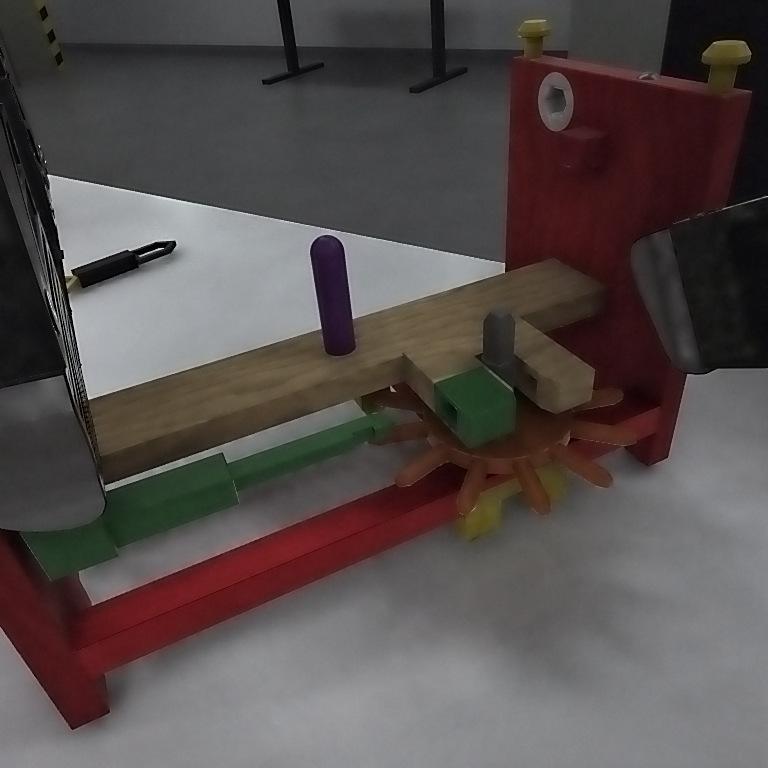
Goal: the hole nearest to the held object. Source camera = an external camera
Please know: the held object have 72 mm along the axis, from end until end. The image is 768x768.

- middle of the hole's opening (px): (448, 412)
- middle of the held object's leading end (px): (393, 420)
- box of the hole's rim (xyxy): [441, 396, 456, 429]
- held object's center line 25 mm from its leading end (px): (284, 459)
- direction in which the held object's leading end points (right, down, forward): [0.90, -0.30, 0.30]
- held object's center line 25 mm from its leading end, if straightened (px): (285, 462)
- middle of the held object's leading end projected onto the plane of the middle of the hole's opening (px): (446, 400)

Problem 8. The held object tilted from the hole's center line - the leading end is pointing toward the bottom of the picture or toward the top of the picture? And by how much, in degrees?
2 deg down

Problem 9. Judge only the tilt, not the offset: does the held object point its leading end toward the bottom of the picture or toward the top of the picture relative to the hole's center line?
down

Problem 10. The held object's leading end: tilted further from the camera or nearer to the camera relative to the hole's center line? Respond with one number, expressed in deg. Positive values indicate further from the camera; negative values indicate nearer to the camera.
0

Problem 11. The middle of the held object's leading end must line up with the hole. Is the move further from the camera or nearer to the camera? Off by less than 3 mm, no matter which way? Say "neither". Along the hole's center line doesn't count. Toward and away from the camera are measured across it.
neither

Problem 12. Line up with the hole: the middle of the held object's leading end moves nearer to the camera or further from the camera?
further
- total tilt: 2 deg
